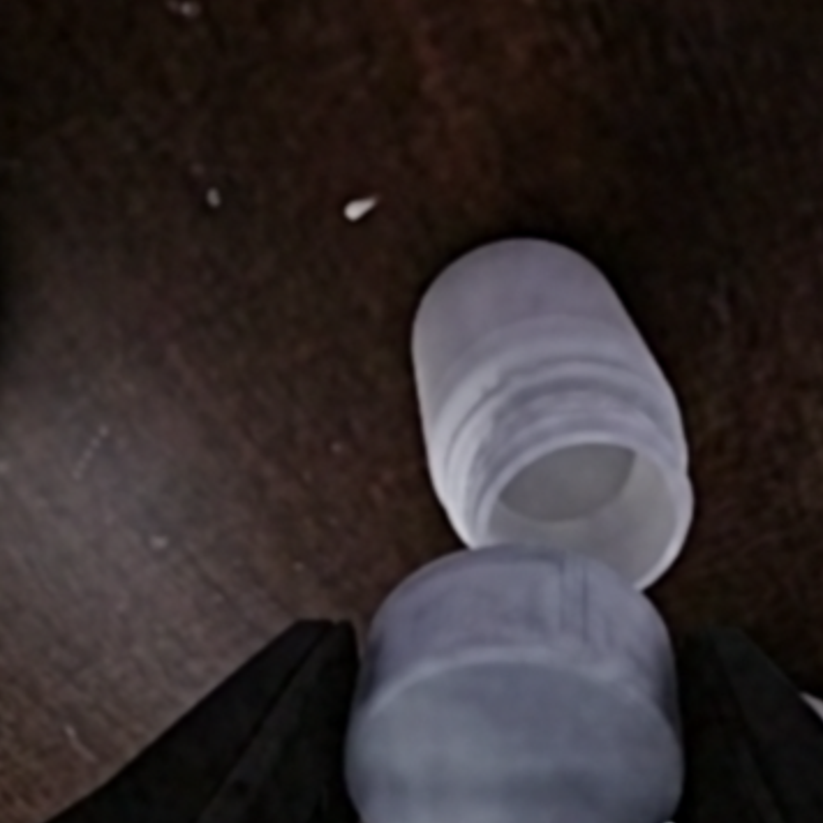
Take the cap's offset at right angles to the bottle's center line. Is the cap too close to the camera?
Yes.
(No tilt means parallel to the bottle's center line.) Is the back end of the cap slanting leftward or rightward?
It slants leftward.
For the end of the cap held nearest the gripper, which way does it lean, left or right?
left
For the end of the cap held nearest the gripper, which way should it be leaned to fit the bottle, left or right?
right
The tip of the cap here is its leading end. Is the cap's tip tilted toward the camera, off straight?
No.
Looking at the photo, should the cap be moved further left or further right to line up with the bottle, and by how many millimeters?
Further right, 10.7 mm
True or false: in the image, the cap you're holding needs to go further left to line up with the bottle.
False
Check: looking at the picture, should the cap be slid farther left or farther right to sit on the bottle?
Farther right
